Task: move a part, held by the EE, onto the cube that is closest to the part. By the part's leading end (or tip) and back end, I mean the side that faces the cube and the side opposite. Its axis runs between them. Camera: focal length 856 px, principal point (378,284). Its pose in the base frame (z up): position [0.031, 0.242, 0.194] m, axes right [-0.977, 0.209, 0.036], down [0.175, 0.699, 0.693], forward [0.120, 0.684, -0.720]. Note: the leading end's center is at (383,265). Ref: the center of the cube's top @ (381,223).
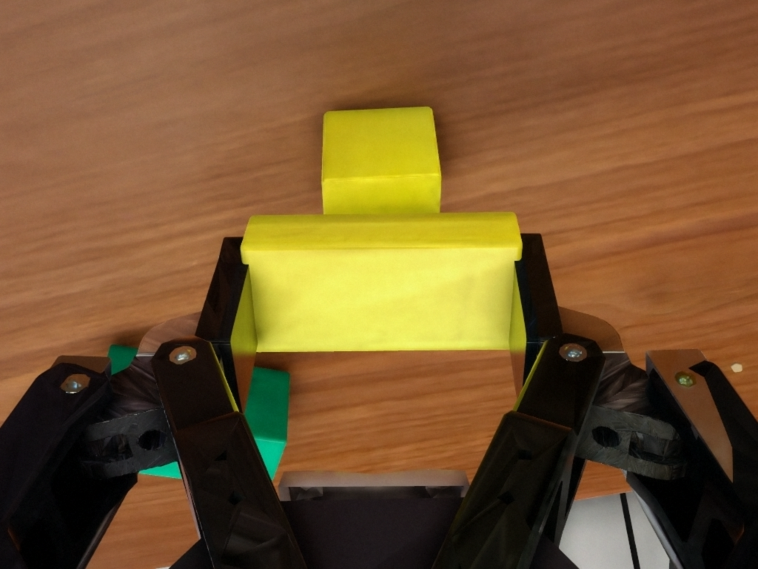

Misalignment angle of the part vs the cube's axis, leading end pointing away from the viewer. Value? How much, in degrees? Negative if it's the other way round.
11
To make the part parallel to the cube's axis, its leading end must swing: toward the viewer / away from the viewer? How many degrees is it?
Toward, 11 deg
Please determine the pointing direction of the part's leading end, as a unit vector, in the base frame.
[-0.01, 0.20, -0.98]
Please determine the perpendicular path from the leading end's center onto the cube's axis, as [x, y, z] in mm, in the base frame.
[-0.2, 0.0, 0.0]
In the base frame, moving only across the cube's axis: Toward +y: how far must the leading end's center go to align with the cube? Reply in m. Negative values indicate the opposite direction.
0.0000
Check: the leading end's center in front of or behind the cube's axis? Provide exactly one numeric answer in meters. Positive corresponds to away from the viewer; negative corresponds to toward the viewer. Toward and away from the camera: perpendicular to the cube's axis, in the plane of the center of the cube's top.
0.0001
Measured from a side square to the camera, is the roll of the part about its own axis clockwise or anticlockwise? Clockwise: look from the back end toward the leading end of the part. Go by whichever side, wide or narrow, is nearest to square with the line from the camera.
Anticlockwise
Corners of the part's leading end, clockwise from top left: (249,213), (516,209), (508,315), (261,317)
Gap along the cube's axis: 0.0155 m
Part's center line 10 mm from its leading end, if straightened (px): (385,295)
